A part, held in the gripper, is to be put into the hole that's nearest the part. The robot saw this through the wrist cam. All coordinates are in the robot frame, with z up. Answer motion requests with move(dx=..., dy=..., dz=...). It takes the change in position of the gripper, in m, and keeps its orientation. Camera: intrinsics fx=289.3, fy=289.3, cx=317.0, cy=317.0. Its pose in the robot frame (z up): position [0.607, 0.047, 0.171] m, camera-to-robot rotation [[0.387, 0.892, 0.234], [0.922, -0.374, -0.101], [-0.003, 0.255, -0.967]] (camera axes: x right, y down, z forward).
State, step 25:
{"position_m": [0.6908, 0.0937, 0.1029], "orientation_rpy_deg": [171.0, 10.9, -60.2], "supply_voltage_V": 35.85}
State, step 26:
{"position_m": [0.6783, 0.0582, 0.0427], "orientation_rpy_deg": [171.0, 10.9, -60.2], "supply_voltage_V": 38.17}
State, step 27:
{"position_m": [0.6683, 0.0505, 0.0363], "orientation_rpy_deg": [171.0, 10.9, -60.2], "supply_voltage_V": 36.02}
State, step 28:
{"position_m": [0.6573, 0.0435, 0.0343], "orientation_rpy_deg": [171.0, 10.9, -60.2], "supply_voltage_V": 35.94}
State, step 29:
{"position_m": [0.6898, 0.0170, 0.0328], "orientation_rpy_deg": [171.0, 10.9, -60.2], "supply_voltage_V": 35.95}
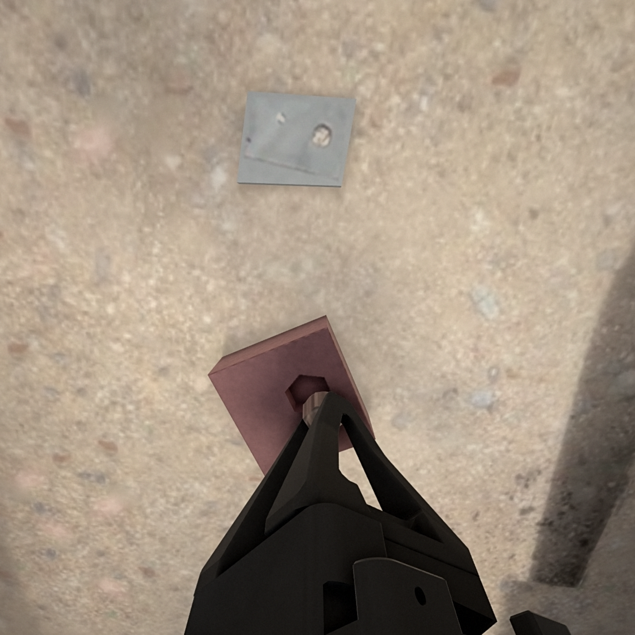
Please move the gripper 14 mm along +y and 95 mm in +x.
move(dx=0.0950, dy=0.0140, dz=0.0000)
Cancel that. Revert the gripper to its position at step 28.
move(dx=-0.0325, dy=0.0265, dz=0.0015)
